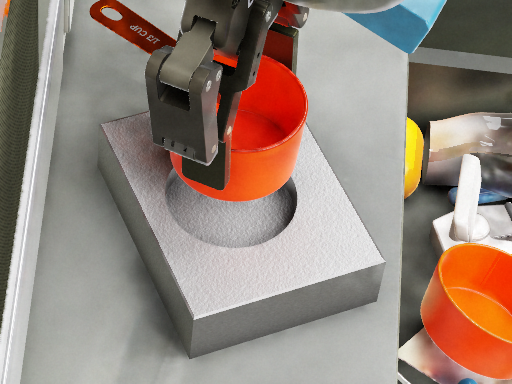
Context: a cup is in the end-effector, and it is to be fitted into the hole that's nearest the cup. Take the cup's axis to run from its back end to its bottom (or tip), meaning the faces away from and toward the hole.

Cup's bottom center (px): [232, 155]
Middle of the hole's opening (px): [231, 194]
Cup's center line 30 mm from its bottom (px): [237, 113]
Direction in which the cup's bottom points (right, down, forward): [-0.08, 0.64, 0.76]
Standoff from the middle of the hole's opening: 15.6 mm
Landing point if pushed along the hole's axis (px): [230, 176]
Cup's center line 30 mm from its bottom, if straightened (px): [237, 114]
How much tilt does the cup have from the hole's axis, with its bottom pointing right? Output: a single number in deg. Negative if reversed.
0.2
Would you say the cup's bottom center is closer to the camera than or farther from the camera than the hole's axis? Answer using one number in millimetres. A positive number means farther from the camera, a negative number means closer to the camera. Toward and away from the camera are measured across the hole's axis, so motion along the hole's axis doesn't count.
11.6
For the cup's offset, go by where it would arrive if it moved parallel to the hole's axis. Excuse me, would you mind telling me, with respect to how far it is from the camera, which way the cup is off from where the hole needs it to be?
Too far from the camera
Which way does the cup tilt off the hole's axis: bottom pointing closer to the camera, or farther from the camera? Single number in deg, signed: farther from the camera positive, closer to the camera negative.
-1.1
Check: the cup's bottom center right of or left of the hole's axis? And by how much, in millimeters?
Left, 1.5 mm
